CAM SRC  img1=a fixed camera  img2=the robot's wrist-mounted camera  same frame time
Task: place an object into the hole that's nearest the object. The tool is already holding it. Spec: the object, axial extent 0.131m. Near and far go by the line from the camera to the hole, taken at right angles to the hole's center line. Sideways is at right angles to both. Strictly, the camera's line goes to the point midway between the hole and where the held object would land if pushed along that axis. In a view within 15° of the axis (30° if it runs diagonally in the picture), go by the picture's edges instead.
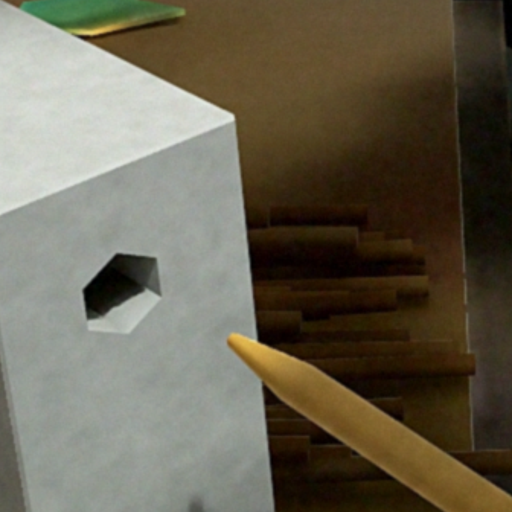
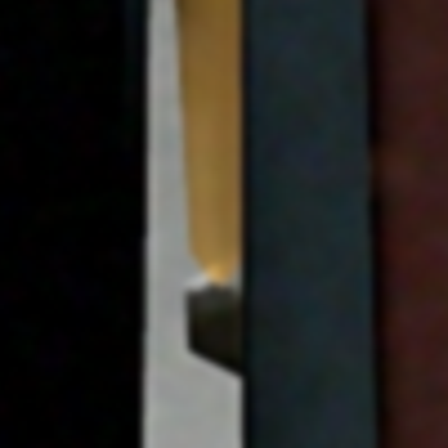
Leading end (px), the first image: [232, 339]
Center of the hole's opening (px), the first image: [122, 293]
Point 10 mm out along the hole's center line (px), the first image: [182, 331]
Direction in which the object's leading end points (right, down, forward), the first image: [-0.67, -0.38, 0.63]
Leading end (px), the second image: [219, 273]
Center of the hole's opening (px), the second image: [248, 315]
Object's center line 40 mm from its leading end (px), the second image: [215, 63]
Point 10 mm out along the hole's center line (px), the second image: [251, 285]
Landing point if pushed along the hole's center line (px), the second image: [216, 319]
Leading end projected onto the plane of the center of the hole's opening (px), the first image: [141, 283]
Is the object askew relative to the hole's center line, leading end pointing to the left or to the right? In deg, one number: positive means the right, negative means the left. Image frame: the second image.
1
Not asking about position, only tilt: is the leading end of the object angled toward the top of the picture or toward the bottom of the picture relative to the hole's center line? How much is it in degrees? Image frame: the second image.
Down, 4°
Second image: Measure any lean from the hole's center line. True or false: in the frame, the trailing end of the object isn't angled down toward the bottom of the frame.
True
